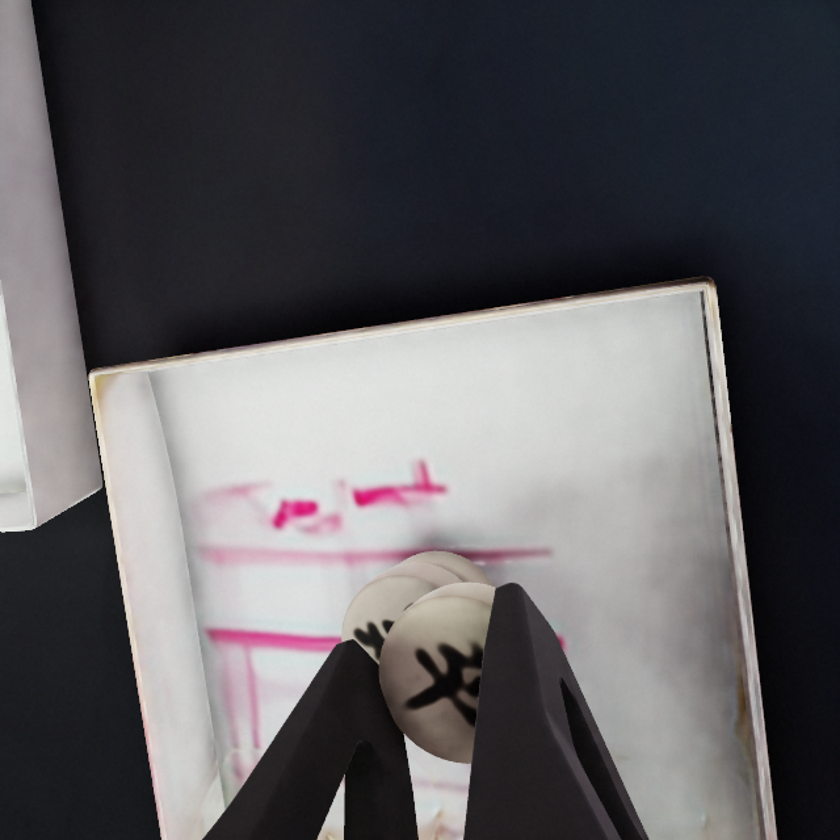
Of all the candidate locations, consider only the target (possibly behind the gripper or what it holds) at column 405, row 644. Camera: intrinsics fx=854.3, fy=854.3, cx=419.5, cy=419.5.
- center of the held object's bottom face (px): (474,660)
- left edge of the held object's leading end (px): (399,650)
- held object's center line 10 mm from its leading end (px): (457,679)
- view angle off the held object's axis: 23 deg
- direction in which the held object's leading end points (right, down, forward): [0.31, -0.04, 0.95]
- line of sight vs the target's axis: 27 deg
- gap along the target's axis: 13.5 mm
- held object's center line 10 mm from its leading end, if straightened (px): (459,683)
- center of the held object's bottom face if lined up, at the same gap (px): (381,672)
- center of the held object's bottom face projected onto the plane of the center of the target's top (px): (491,632)

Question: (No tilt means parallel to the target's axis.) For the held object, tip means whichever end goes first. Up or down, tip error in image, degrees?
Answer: Down 3°

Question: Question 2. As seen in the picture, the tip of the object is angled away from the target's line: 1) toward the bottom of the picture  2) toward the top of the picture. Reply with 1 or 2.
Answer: 1

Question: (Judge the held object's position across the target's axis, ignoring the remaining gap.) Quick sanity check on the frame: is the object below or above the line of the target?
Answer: Above

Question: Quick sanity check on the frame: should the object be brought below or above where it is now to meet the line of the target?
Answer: Below

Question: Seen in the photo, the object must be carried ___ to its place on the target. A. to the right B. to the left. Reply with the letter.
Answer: B

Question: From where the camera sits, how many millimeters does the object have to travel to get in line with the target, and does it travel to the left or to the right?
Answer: 16.3 mm, to the left
